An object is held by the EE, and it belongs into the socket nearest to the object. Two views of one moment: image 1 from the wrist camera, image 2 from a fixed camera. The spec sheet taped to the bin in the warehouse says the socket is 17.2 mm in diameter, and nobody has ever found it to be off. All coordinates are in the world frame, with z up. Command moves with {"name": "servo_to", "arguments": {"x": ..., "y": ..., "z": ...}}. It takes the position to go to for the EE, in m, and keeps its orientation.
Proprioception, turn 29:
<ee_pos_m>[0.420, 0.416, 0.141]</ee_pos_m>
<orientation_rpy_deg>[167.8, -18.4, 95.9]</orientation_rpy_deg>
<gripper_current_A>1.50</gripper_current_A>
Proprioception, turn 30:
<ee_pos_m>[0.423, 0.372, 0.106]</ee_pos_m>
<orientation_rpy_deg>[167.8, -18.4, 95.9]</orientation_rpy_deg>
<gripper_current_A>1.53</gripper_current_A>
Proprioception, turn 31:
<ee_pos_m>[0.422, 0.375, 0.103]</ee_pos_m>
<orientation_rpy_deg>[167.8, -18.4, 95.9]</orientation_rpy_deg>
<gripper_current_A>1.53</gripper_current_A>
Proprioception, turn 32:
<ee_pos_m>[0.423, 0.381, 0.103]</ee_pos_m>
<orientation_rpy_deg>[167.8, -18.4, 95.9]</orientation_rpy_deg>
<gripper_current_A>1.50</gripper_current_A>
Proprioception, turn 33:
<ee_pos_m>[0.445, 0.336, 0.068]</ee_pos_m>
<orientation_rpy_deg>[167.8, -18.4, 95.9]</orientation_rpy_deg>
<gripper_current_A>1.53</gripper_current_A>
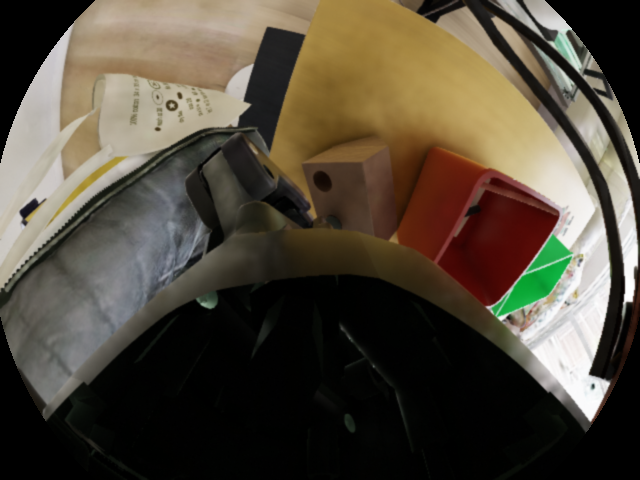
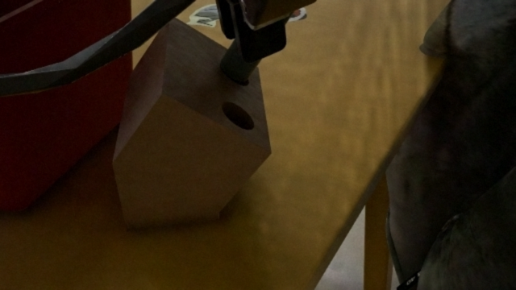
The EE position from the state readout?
[0.445, 0.336, 0.068]
